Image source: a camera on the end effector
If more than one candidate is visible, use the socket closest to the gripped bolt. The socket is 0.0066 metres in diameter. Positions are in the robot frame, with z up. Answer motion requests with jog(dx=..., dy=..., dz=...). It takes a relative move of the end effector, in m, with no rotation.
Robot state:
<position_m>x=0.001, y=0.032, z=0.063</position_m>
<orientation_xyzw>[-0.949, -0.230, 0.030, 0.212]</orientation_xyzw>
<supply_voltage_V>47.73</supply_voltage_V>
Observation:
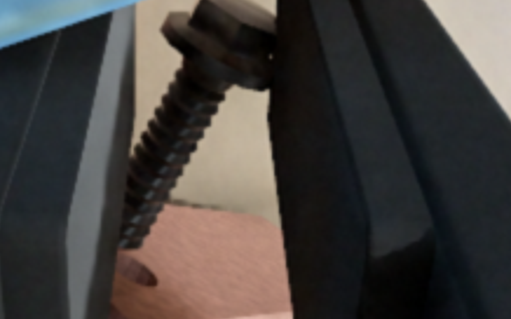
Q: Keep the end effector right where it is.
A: jog(dx=0.000, dy=0.000, dz=0.000)
